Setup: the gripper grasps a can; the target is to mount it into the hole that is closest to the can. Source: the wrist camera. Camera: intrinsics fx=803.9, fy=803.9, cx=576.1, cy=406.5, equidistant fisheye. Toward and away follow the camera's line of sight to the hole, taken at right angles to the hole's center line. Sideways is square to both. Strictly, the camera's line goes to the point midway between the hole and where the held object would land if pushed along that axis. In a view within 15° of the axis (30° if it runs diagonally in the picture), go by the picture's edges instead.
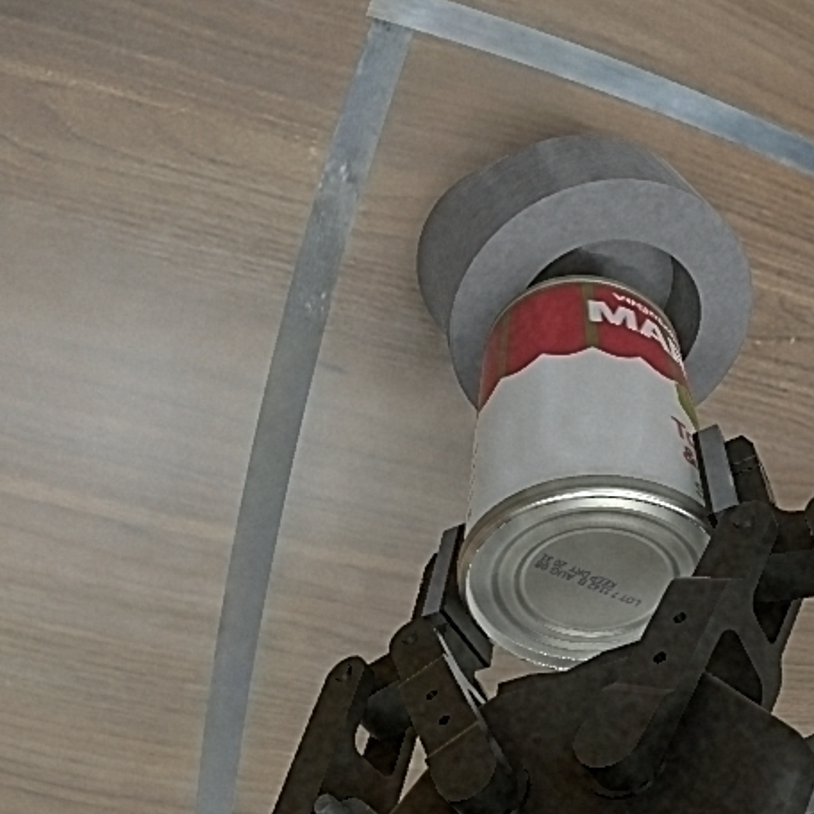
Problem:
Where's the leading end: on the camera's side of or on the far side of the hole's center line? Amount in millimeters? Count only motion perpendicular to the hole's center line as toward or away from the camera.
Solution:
Far side, 2.0 mm
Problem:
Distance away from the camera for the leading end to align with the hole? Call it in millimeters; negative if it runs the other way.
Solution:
-2.0
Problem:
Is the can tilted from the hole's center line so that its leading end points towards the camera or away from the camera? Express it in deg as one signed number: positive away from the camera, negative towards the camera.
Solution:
6
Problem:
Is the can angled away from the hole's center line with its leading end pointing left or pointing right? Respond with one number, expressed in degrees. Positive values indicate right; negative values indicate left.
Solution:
10
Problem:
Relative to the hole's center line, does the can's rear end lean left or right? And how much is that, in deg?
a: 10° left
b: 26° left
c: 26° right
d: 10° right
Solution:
a
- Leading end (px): [581, 362]
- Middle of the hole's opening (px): [608, 328]
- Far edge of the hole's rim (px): [640, 397]
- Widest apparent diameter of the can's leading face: 196 px
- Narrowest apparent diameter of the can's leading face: 165 px
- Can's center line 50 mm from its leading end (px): [587, 456]
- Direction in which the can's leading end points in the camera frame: [-0.03, -0.58, 0.81]
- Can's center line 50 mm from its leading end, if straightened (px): [623, 456]
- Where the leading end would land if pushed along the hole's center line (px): [575, 350]
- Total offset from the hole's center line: 13.4 mm
